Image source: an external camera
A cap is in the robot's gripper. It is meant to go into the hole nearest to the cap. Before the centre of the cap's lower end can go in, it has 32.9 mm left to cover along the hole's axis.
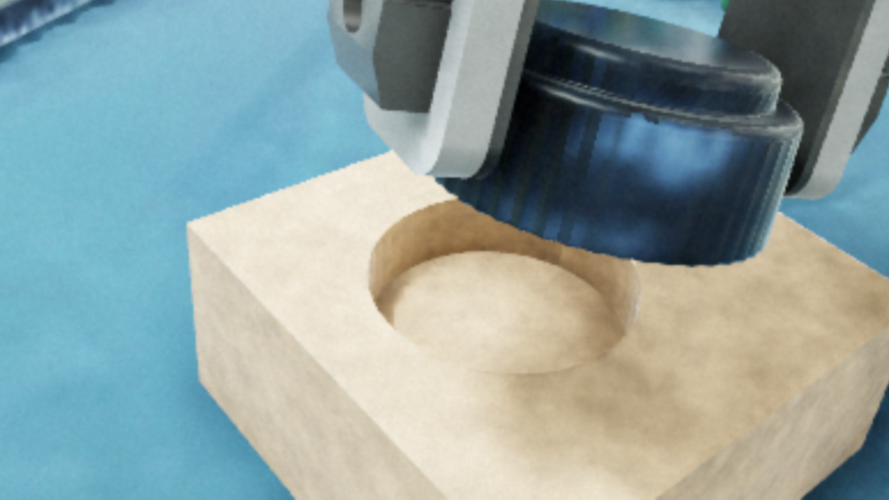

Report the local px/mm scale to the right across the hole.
6.4

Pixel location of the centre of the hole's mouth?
[505, 275]

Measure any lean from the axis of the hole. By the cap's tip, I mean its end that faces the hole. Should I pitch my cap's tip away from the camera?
Yes.

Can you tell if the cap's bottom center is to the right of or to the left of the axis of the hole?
right

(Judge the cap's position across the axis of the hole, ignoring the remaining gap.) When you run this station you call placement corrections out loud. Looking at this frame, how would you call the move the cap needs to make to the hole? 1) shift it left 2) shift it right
1

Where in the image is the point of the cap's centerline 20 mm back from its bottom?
[637, 31]

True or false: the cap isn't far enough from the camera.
True

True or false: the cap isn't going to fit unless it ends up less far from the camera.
False

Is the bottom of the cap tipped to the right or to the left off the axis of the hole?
left

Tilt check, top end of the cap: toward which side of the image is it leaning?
Right

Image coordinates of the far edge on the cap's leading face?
[590, 150]

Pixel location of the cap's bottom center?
[593, 194]

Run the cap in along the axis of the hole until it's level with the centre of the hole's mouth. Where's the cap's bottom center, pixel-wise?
[558, 392]

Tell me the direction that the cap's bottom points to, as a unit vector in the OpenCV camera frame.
[-0.23, 0.93, 0.27]

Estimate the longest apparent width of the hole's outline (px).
276 px

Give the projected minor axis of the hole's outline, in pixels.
175 px

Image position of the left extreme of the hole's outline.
[370, 253]
